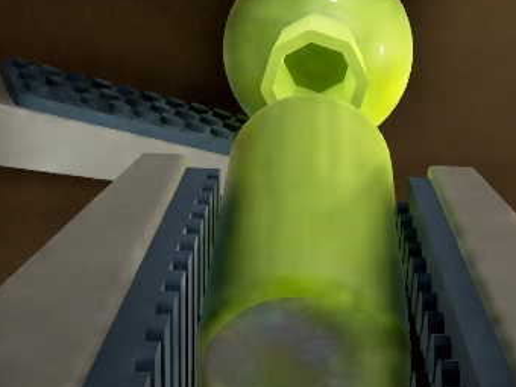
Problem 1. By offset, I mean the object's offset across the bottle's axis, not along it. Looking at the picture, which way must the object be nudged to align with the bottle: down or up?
Up
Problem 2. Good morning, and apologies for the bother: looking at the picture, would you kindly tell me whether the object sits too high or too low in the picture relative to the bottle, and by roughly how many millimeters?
Too low, by 6 mm
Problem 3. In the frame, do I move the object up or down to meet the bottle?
up
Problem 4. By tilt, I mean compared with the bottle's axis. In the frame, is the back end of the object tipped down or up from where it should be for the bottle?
down
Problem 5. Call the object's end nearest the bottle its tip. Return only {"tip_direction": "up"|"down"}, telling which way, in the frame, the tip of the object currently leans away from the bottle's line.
{"tip_direction": "up"}
